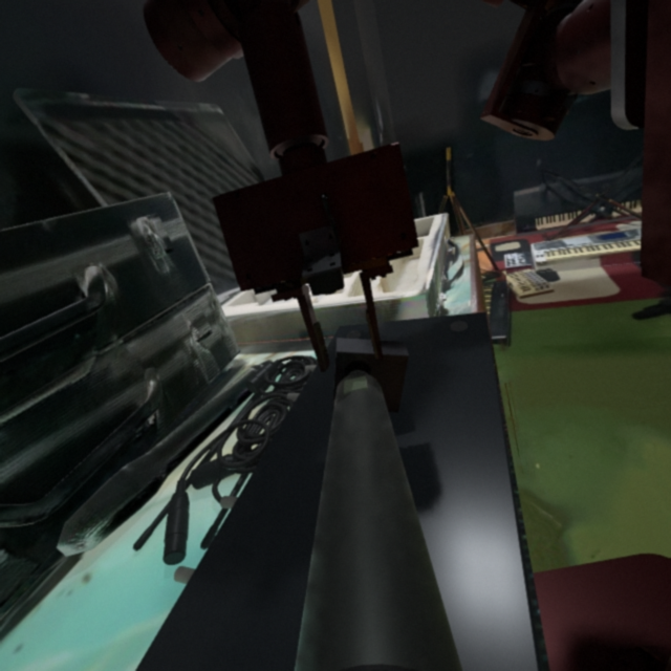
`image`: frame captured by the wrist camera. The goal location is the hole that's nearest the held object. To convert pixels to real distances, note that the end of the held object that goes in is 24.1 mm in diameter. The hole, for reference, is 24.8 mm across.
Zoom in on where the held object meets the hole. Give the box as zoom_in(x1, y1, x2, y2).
zoom_in(280, 340, 410, 470)
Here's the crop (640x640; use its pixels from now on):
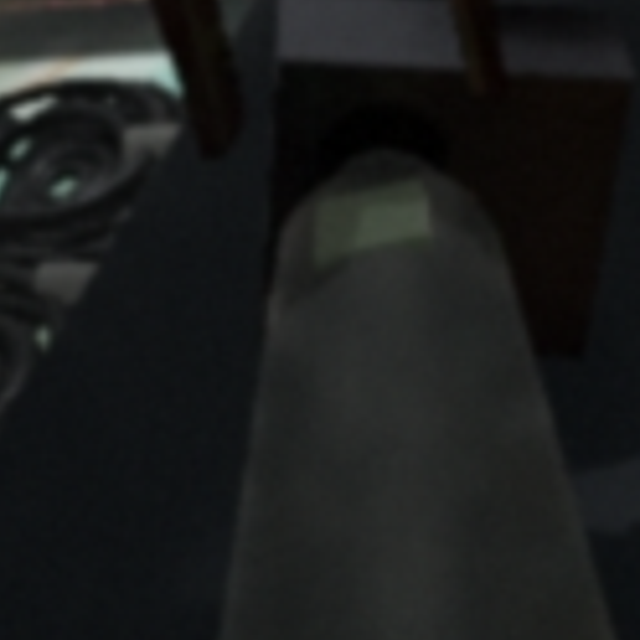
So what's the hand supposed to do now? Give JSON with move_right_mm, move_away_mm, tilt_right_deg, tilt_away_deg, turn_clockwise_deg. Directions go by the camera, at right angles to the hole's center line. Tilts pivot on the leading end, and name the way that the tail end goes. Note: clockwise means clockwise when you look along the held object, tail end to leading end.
{"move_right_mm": 0.1, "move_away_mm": 1.9, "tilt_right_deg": 0, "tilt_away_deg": 15, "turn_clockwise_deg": 0}
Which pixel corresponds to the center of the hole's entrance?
(382, 158)
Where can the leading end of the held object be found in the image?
(385, 208)
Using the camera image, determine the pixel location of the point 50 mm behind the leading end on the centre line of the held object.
(392, 318)
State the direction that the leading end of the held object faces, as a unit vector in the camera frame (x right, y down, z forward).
[0.04, -0.20, 0.98]
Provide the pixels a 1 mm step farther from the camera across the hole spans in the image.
4.4
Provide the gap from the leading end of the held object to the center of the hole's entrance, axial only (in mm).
19.0 mm
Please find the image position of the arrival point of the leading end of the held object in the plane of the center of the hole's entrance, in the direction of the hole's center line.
(381, 150)
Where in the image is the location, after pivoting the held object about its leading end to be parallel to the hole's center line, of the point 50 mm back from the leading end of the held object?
(400, 395)
